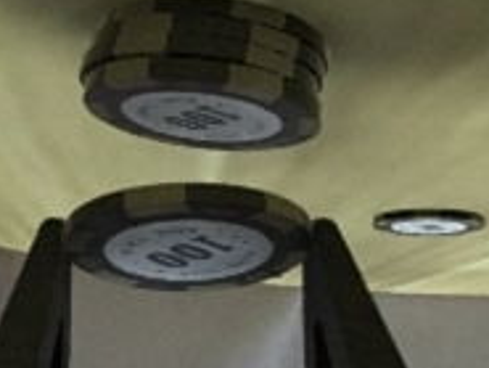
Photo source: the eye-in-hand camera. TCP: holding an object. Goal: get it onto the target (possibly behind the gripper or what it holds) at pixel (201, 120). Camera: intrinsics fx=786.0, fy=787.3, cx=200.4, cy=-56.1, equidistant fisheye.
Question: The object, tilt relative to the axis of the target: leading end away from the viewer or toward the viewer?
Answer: away
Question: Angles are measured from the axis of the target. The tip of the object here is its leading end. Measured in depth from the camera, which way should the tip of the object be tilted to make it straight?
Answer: Toward the camera
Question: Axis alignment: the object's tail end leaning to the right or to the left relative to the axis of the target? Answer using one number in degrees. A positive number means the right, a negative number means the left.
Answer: +7
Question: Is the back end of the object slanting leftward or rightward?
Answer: It slants rightward.
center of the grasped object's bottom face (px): (188, 235)
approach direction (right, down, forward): [0.12, -0.87, 0.49]
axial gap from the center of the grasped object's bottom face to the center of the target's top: 19.4 mm
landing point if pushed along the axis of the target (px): (201, 122)
